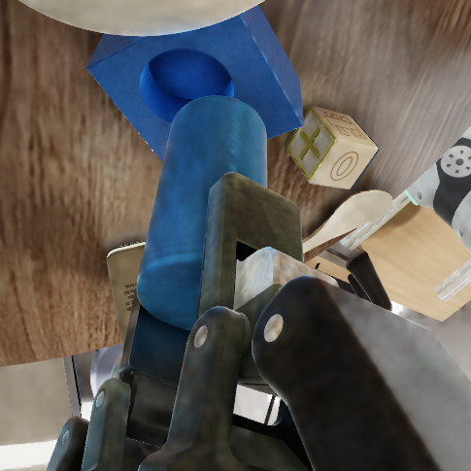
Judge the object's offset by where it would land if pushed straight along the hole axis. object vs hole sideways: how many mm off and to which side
12.5 mm, right

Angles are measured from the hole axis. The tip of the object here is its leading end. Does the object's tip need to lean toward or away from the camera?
It needs to lean toward the camera.

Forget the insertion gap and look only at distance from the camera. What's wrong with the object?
Too close to the camera.
